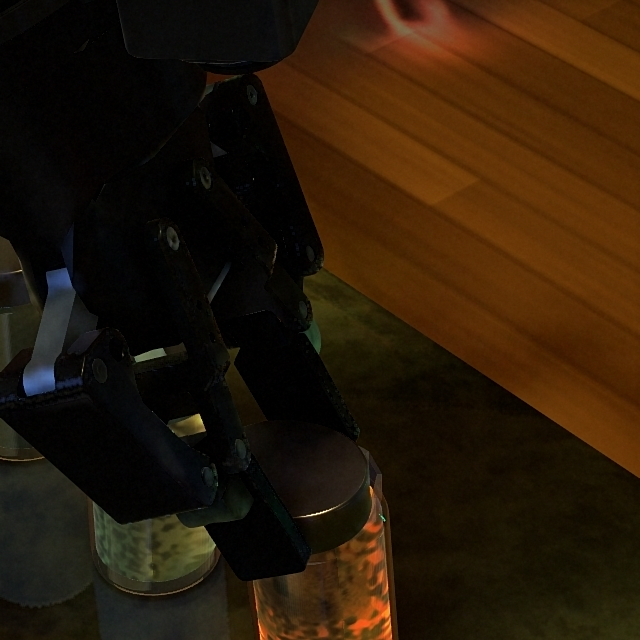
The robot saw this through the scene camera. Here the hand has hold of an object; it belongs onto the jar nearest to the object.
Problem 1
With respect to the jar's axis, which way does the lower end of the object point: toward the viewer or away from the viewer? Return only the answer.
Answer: Toward
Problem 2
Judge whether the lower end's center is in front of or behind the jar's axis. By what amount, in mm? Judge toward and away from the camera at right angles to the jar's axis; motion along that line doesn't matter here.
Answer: 14 mm in front
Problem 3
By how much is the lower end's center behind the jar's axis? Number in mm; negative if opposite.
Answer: -14
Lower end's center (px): [288, 503]
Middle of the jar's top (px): [311, 478]
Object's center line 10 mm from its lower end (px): [288, 475]
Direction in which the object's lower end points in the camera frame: [-0.01, 0.82, 0.57]
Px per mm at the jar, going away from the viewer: 2.4
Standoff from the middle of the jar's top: 3 mm
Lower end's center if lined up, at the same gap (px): [310, 469]
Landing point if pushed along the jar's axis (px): [288, 511]
